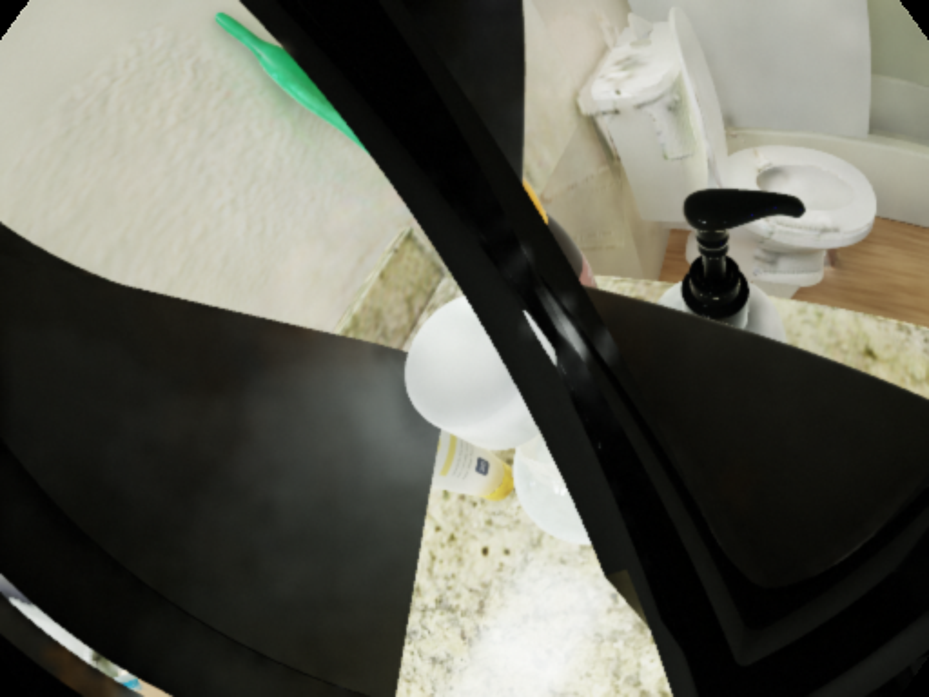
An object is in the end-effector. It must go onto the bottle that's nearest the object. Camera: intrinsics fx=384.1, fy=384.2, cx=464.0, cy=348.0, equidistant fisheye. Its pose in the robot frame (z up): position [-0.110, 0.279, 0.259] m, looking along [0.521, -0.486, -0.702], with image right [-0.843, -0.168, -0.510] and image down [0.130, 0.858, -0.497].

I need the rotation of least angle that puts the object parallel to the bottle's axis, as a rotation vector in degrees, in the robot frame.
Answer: [6, 4, 0]
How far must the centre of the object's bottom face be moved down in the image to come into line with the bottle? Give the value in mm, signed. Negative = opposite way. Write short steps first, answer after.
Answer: Leading end at [502, 387], bottle at [547, 430]
Gap along the axis ≈ 31.0 mm
Pushed straight on, it lands at [548, 431]
Its miss has a component of 1.6 px down in the image
Scale that way ≈ 3.15 px/mm
Offset = 1.6 / 3.15 = 0.5 mm
Answer: -0.5
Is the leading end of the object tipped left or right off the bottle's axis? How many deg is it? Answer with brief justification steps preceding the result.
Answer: Leading end at [502, 387]
10 mm back along its center line: [483, 371]
If it were straight, that would be at [481, 367]
The difference has a component of 1.8 px right
At about 4.47 px/mm, that's 1.8 / 4.47 = 0.4 mm
Its rear end leans asin(0.4 / 10) = 2° that way, so its leading end points left
Answer: left, 2°
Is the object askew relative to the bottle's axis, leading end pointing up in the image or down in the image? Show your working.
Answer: Leading end at [502, 387]
10 mm back along its center line: [483, 371]
If it were straight, that would be at [481, 367]
The difference has a component of 4.7 px down in the image
At about 4.11 px/mm, that's 4.7 / 4.11 = 1.1 mm
Its rear end leans asin(1.1 / 10) = 6° that way, so its leading end points up in the image
Answer: up
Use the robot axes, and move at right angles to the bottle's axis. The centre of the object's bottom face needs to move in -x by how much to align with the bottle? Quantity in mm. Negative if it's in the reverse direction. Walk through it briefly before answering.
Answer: Move right ≈ -0.4 mm, along [-0.98, -0.20, 0.00]
Move down in the image ≈ -0.5 mm, along [-0.20, 0.98, 0.00]
x: -0.4 × -0.98 + -0.5 × -0.2 = 0.5 mm
Answer: -0.5
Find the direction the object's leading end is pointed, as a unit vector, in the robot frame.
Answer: [0.06, -0.11, -0.99]
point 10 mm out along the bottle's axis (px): [534, 418]
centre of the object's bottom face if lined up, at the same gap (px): [501, 386]
